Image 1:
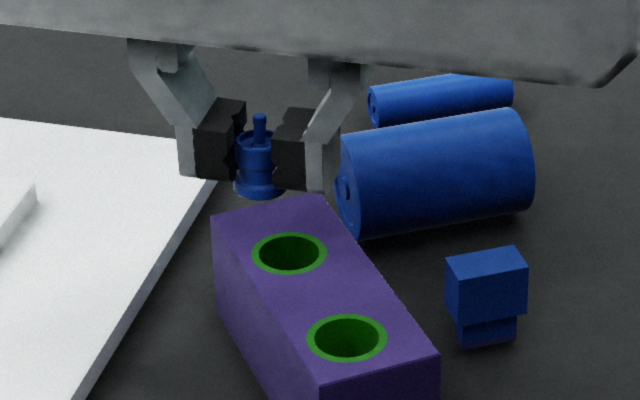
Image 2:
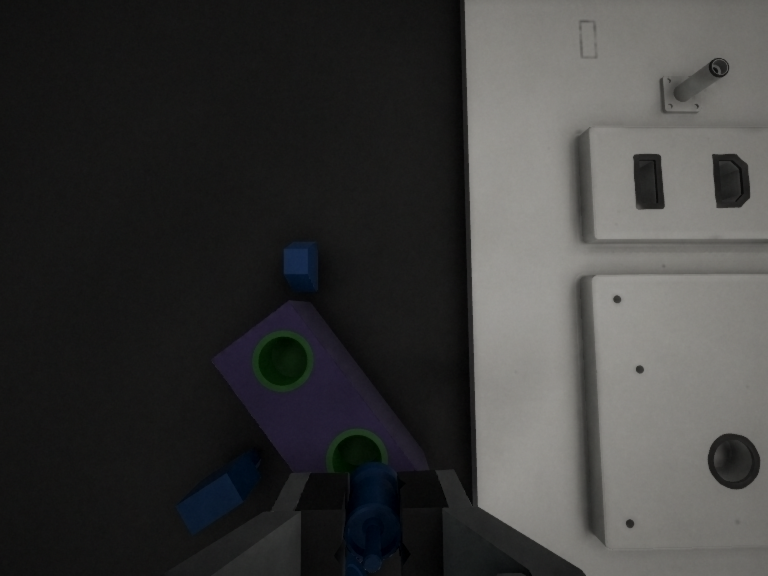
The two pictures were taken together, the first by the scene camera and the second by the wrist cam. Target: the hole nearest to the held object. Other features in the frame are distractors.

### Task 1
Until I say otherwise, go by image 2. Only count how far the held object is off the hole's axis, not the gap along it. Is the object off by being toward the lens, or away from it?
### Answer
Toward the lens, 4.6 mm.
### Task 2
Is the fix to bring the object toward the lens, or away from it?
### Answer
Away from the lens, 4.6 mm.
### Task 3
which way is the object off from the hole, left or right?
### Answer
right
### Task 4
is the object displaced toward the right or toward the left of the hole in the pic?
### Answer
toward the right
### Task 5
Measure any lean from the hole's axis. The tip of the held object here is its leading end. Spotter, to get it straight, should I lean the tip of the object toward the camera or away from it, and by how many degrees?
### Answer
Away from the camera, 5.5°
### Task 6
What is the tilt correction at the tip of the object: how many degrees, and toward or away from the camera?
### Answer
5.5° away from the camera
